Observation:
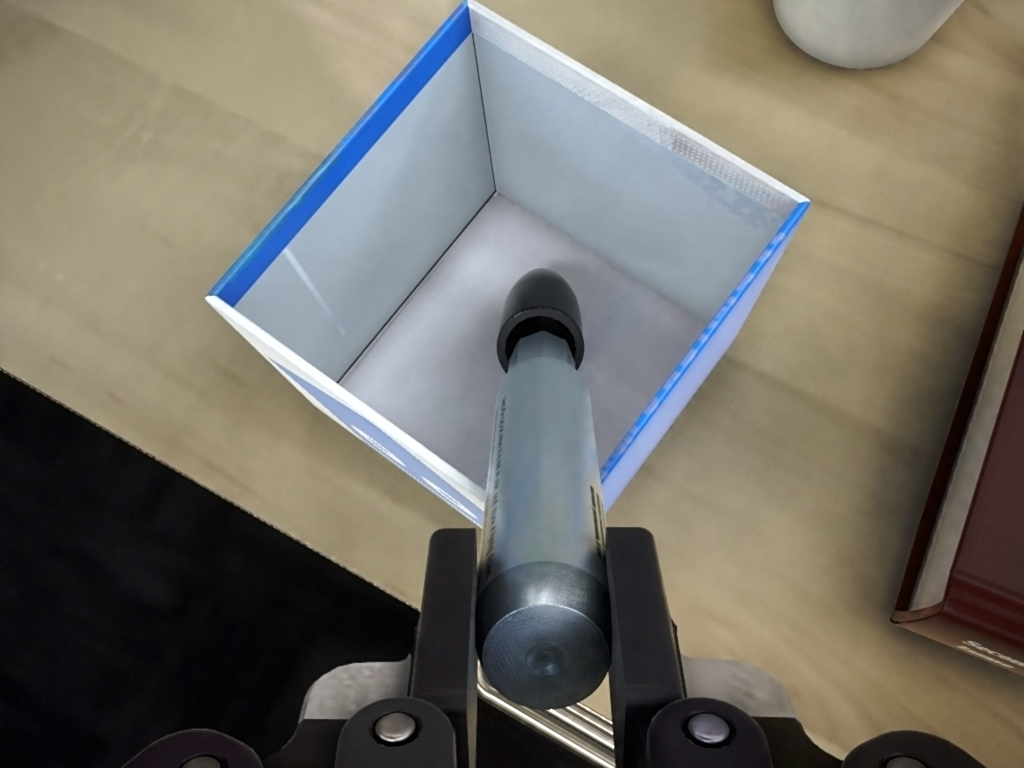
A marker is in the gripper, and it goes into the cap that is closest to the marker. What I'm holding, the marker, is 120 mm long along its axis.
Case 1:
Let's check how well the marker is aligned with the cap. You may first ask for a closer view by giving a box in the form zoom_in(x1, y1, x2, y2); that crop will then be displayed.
zoom_in(440, 240, 660, 460)
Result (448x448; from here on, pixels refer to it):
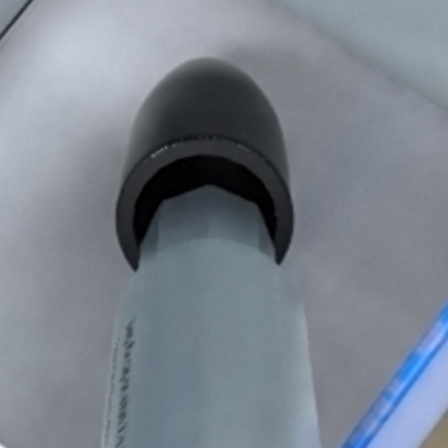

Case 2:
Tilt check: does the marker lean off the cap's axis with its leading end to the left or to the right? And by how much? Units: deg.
Left, 0.5 degrees

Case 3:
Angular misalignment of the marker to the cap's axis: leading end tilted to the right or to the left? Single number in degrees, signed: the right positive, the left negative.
-0.5

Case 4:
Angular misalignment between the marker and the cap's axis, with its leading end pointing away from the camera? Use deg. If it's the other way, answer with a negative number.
1.0

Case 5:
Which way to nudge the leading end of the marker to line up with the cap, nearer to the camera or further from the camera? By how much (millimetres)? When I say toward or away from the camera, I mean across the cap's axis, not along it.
Nearer, 2.7 mm

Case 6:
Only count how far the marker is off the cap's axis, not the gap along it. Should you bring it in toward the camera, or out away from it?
In toward the camera
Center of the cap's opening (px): (204, 222)
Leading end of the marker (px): (207, 248)
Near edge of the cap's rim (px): (206, 153)
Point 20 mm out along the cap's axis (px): (202, 284)
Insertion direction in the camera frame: [0.04, -0.38, 0.92]
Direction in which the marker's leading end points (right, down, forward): [0.03, -0.37, 0.93]
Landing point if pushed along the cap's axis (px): (207, 243)
